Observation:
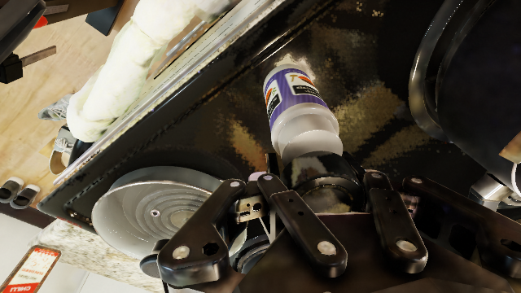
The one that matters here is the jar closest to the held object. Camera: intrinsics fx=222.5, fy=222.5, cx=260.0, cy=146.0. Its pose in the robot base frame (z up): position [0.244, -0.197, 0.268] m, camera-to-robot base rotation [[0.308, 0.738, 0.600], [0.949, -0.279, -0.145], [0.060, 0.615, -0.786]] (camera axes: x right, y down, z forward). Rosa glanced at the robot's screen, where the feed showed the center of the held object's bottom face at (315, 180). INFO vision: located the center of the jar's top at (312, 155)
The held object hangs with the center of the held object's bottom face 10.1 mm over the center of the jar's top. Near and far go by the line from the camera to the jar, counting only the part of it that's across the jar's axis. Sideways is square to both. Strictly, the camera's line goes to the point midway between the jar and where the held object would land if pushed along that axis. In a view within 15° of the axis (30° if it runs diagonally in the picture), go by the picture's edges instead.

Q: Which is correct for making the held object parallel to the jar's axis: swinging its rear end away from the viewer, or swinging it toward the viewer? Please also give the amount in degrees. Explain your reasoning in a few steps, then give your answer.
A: If it were straight, the held object would be seen about 49° from end-on
It's seen about 43° from end-on
Its rear end leans 49 - 43 = 6° toward the viewer, so its leading end points away from the viewer
=> away, 6°

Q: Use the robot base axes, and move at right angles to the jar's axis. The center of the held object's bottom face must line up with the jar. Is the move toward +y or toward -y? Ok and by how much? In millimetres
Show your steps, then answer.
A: Move to the right ≈ 3.4 mm, along [-0.07, 1.00, 0.00]
Move away from the viewer ≈ -11.6 mm, along [1.00, 0.07, 0.00]
y: 3.4 × 1.0 + -11.6 × 0.07 = 2.6 mm
=> +y, 2.6 mm

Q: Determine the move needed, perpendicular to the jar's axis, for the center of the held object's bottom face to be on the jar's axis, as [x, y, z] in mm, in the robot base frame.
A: [-11.8, 2.5, 0.0]

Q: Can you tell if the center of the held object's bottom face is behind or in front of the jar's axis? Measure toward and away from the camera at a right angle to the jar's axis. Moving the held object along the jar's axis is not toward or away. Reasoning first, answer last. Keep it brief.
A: Leading end at (315, 180), jar at (312, 155)
Gap along the axis ≈ 10.1 mm
Pushed straight on, it lands at (311, 169)
Its miss has a component of 12.8 px away from the viewer
Scale that way ≈ 1.11 px/mm
Offset = 12.8 / 1.11 = 11.5 mm
=> behind

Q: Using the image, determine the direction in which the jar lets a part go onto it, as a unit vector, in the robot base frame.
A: [0.00, 0.00, -1.00]
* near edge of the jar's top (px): (304, 132)
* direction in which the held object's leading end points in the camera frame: [-0.02, -0.53, 0.85]
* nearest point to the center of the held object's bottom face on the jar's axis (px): (316, 166)
